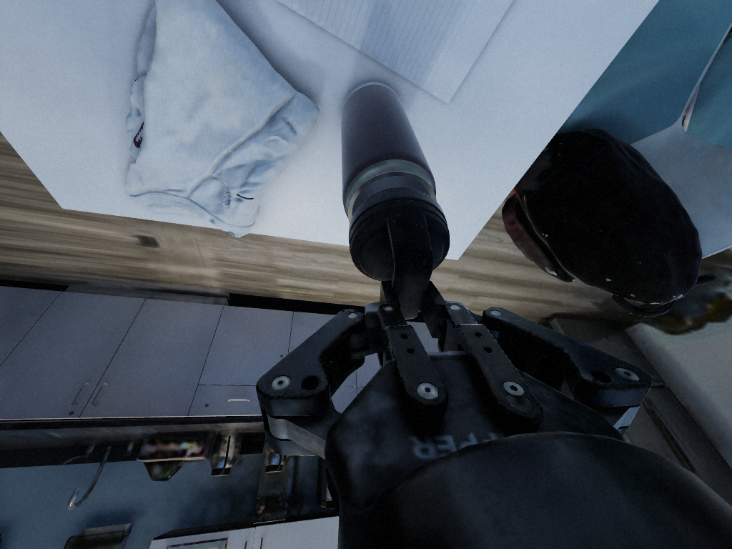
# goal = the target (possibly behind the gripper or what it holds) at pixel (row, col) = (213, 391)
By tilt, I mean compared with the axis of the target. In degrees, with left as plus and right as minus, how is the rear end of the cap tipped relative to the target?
+2°
